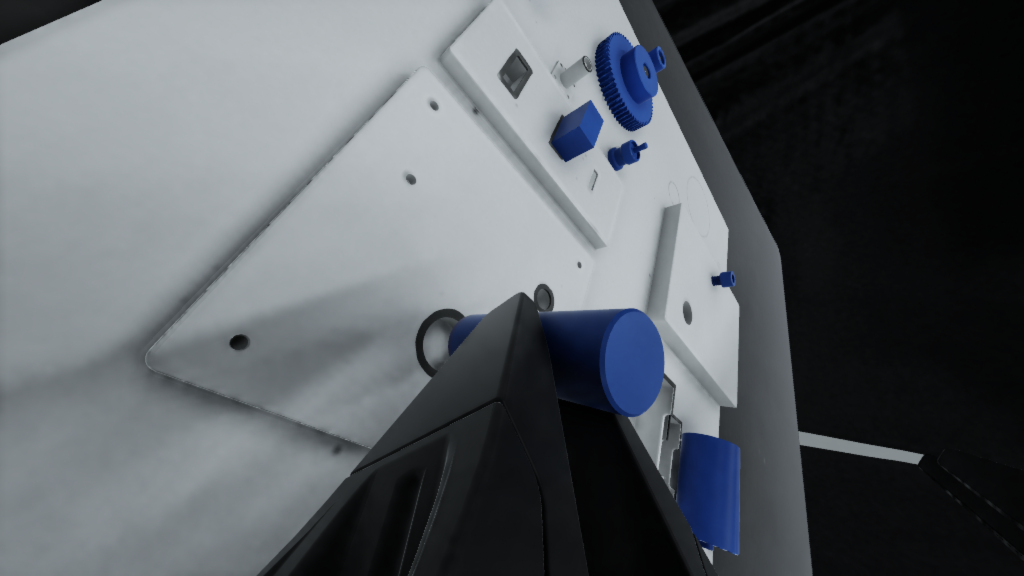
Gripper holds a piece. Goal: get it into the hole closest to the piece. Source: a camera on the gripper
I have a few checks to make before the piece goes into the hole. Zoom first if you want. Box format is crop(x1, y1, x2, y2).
crop(400, 130, 730, 460)
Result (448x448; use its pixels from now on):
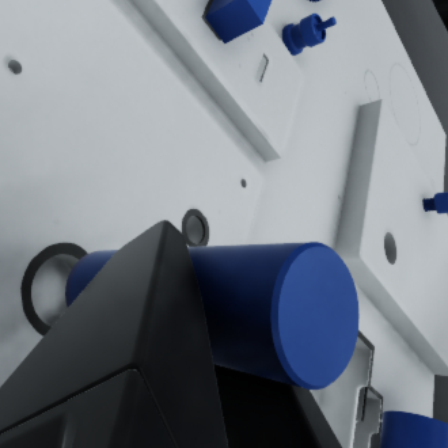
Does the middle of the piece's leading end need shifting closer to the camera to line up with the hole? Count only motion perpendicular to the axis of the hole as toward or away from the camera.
No
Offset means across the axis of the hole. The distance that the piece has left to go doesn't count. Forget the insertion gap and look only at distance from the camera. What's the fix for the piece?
Move it away from the camera.
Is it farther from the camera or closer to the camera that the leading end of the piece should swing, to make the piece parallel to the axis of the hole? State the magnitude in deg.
Closer, 7 degrees
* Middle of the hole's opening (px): (65, 291)
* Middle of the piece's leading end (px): (101, 290)
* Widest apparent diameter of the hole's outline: 76 px
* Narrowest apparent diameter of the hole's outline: 64 px
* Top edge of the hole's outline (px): (66, 253)
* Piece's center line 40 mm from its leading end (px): (255, 307)
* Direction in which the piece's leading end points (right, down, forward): [-0.59, 0.09, 0.81]
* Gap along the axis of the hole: 16.8 mm
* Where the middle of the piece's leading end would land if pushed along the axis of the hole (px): (58, 291)
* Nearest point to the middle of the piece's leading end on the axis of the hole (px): (108, 290)
